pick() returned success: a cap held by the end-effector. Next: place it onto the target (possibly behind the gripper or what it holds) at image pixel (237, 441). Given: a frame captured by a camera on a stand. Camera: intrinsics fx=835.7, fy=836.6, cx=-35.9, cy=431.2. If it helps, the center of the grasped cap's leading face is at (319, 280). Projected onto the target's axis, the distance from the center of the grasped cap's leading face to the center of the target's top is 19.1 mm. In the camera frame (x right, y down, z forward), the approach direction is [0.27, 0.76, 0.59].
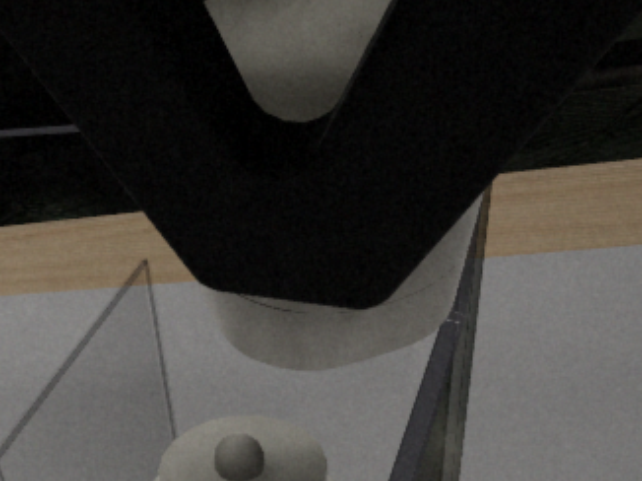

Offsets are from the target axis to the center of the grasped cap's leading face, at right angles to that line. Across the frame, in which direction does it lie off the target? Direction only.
right
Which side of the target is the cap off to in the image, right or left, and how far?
Right, 9.4 mm
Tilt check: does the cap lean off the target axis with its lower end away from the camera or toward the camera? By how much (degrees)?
away, 14 degrees
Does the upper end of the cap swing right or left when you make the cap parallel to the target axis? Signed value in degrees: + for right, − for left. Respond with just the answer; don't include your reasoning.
-4
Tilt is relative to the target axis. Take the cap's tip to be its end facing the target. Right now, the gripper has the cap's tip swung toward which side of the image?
Left
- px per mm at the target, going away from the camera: 5.6
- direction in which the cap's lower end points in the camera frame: [0.26, 0.59, 0.77]
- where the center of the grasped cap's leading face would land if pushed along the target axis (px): (323, 425)
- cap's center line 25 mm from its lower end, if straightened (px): (313, 19)
